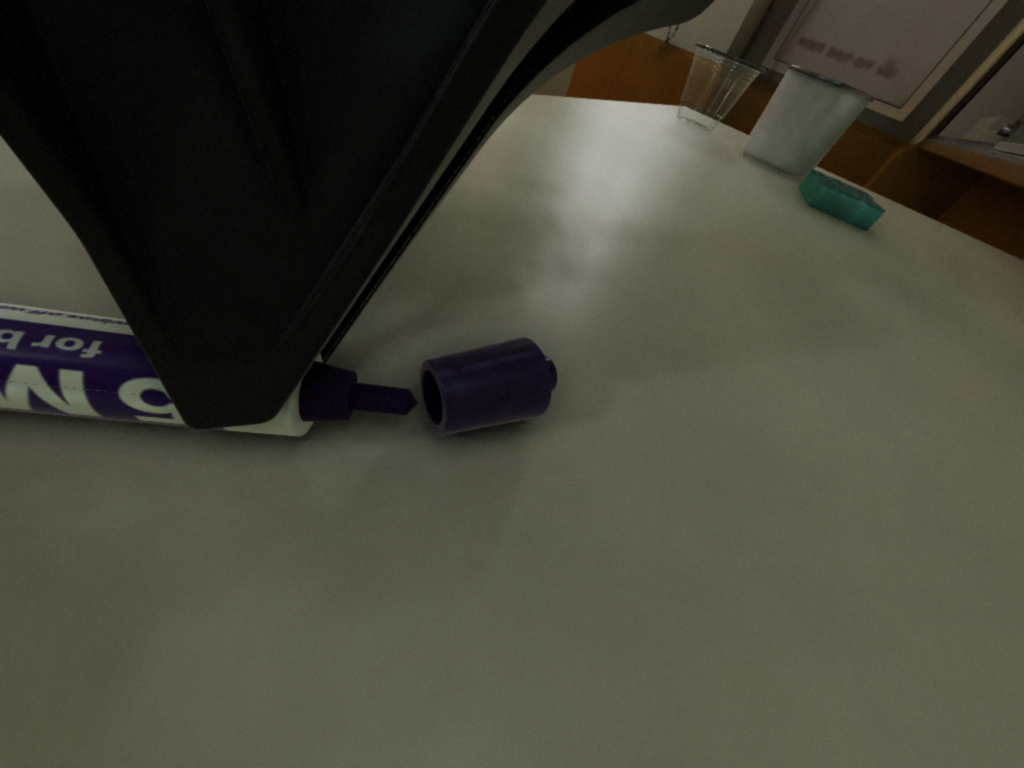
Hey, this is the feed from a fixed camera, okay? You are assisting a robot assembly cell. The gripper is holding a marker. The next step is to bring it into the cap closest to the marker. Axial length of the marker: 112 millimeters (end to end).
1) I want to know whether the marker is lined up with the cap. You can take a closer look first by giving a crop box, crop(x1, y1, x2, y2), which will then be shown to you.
crop(290, 330, 490, 530)
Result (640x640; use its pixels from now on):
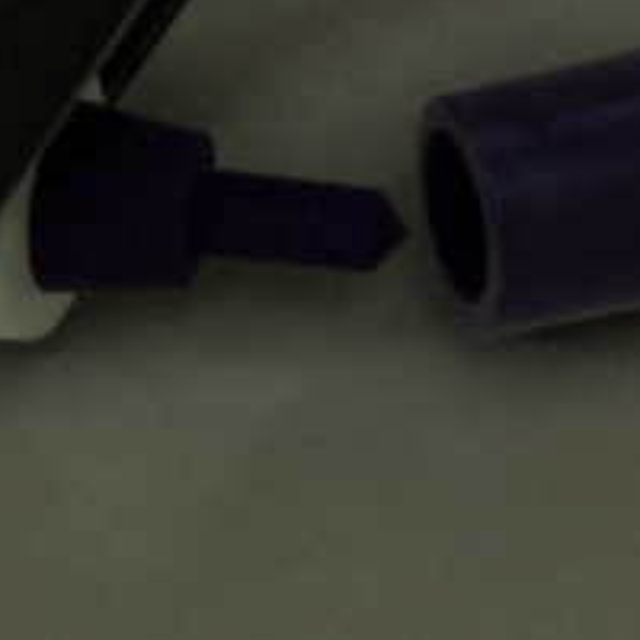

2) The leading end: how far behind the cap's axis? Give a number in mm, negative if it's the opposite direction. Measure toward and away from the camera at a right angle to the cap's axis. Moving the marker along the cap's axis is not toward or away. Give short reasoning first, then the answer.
Leading end at [410, 234], cap at [453, 216]
Gap along the axis ≈ 3.5 mm
Pushed straight in, it lands at [467, 222]
Its miss has a component of 12.5 px toward the viewer
Scale that way ≈ 4.96 px/mm
Offset = 12.5 / 4.96 = 2.5 mm
=> -2.5

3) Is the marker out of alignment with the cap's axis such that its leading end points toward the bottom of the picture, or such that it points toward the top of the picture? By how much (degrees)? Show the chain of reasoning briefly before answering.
Leading end at [410, 234]
10 mm back along its center line: [233, 214]
If it were straight, that would be at [233, 272]
The difference has a component of 57.9 px toward the top of the picture
At about 17.79 px/mm, that's 57.9 / 17.79 = 3.3 mm
Its rear end leans asin(3.3 / 10) = 19° that way, so its leading end points toward the bottom of the picture
=> down, 19°

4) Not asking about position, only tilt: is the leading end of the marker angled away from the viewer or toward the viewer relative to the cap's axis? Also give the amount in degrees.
toward, 17°
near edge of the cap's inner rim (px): [482, 210]
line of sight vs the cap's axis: 73°
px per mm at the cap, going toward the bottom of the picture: 16.1
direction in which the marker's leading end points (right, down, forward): [0.97, 0.13, 0.19]
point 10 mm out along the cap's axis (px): [289, 251]
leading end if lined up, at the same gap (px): [398, 228]
